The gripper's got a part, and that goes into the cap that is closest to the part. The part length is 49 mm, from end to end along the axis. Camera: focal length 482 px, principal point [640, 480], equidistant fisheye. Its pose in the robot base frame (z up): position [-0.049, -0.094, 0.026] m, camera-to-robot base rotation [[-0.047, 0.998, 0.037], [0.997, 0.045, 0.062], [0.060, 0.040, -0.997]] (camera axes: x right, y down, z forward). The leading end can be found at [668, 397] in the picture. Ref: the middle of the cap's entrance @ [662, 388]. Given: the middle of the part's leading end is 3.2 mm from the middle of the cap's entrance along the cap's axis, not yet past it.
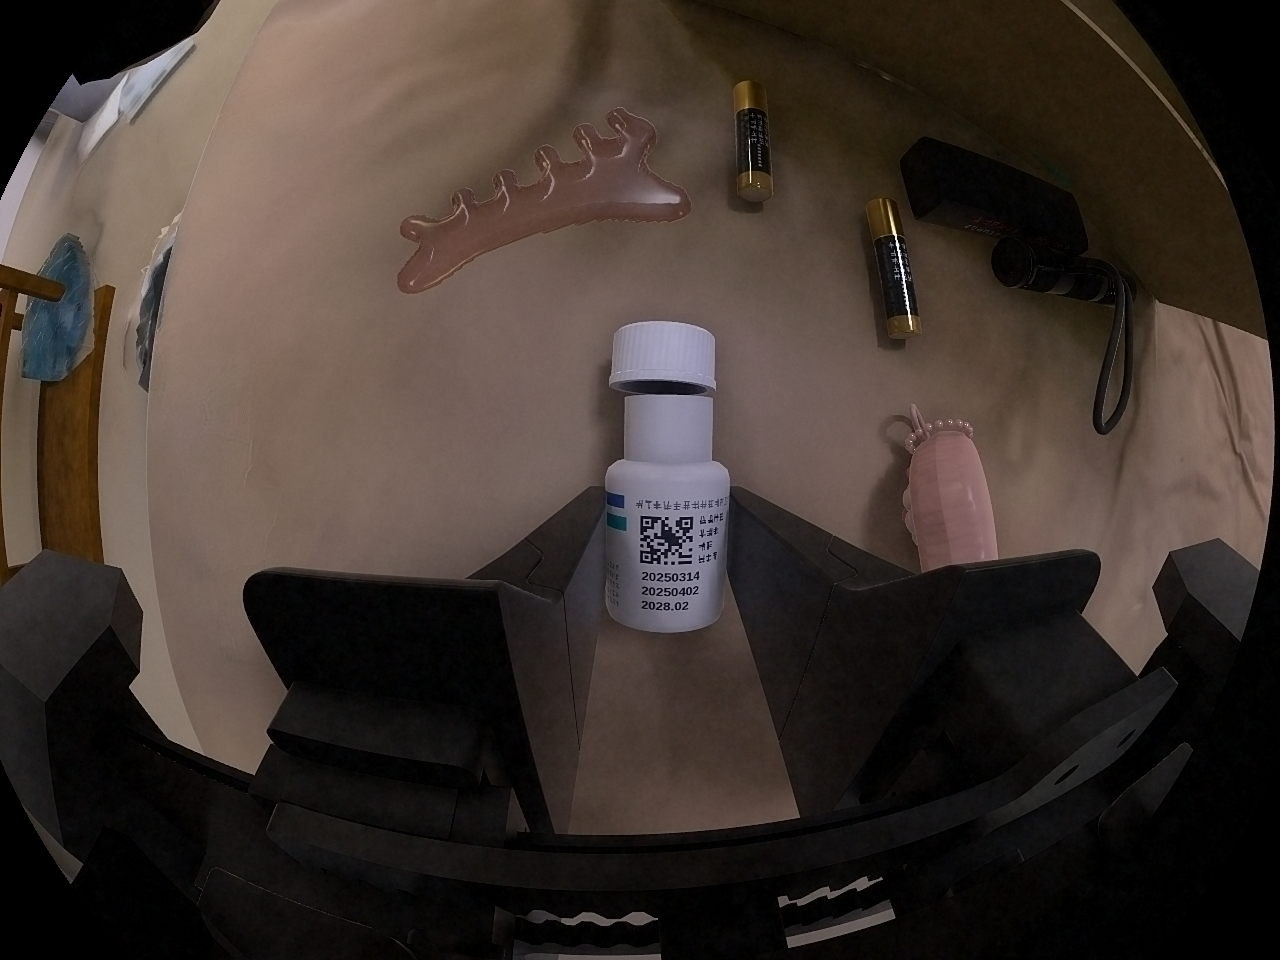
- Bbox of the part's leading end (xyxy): [624, 394, 712, 400]
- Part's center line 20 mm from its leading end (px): [667, 490]
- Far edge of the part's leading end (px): [668, 400]
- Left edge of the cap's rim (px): [616, 386]
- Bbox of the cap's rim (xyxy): [616, 380, 707, 395]
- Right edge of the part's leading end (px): [712, 398]
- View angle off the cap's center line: 81.1°
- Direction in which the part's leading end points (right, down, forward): [0.01, -0.99, -0.10]
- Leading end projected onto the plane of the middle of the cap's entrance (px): [669, 383]
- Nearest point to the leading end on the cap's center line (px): [661, 402]

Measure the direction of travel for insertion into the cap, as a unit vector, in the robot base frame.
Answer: [-1.00, 0.00, 0.00]

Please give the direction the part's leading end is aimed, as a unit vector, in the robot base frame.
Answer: [-1.00, -0.04, 0.06]

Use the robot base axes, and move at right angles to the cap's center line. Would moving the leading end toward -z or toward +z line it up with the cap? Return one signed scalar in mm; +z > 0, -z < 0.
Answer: -7.8

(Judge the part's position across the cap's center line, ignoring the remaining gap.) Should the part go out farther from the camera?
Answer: Yes

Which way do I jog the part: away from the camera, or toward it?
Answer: away

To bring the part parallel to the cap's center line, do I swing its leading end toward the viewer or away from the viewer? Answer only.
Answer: Away
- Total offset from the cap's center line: 7.9 mm
